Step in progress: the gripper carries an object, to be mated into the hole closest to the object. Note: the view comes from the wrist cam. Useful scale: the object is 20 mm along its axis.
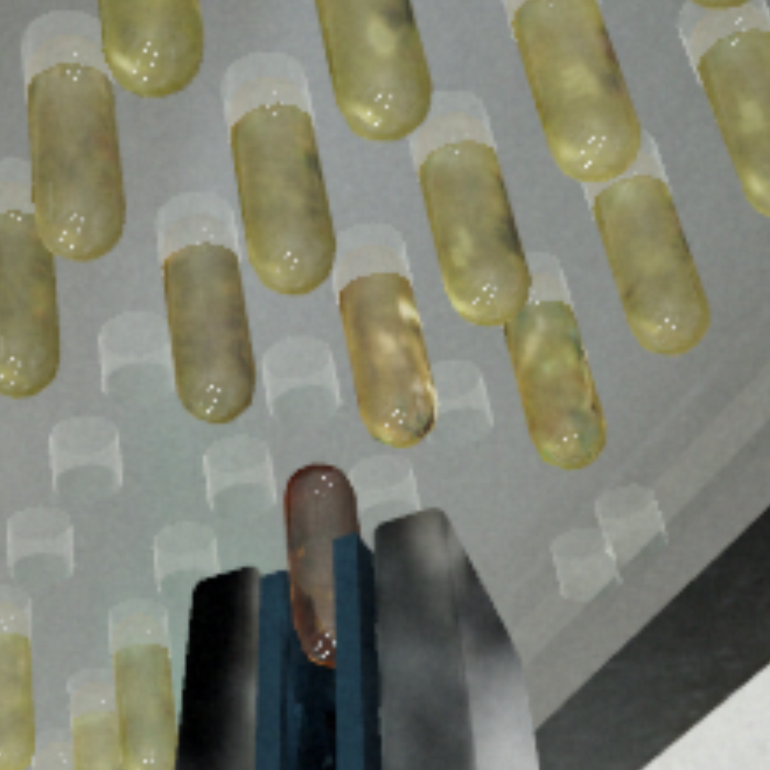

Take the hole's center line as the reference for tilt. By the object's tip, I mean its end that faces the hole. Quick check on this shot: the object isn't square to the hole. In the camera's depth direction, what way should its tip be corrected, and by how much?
Toward the camera, 8°
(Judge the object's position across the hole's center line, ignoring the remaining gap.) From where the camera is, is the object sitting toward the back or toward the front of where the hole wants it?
front
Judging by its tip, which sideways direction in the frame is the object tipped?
Right
